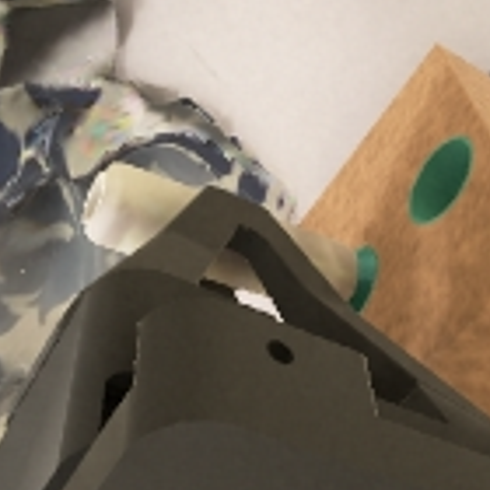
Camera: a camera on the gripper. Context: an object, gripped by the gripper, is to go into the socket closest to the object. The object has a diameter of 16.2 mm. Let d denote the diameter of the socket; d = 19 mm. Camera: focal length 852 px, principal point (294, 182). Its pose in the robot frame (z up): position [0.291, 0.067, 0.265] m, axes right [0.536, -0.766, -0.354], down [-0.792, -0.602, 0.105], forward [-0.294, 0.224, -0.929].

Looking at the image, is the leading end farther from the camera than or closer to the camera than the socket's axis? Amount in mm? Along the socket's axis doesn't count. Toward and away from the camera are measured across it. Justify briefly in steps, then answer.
Leading end at (343, 282), socket at (350, 288)
Gap along the axis ≈ 3.2 mm
Pushed straight in, it lands at (355, 288)
Its miss has a component of 4.2 px closer to the camera
Scale that way ≈ 1.99 px/mm
Offset = 4.2 / 1.99 = 2.1 mm
Answer: 2.1 mm closer

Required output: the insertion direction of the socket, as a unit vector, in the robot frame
[0.00, -0.83, -0.56]

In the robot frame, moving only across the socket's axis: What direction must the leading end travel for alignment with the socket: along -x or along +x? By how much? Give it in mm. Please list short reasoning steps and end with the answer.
Move down in the image ≈ 0.5 mm, along [-0.92, -0.22, 0.33]
Move farther from the camera ≈ 2.1 mm, along [-0.39, 0.51, -0.77]
x: 0.5 × -0.92 + 2.1 × -0.39 = -1.3 mm
Answer: 1.3 mm -x

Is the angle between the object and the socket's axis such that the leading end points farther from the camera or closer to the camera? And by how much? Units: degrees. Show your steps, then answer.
If it were straight, the object would be seen about 65° from end-on
It's seen about 59° from end-on
Its back end leans 65 - 59 = 6° closer to the camera, so its leading end points farther from the camera
Answer: 6° farther

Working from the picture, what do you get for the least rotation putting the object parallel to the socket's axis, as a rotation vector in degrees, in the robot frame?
[-8, 2, -3]

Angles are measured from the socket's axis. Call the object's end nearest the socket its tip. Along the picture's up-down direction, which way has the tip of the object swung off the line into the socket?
Upward
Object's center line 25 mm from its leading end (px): (245, 249)
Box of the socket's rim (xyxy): [326, 249, 376, 328]
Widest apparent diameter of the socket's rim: 86 px
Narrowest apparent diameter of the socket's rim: 37 px
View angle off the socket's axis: 64°
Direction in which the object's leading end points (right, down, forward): [0.84, 0.33, 0.44]
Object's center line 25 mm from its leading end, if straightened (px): (246, 234)
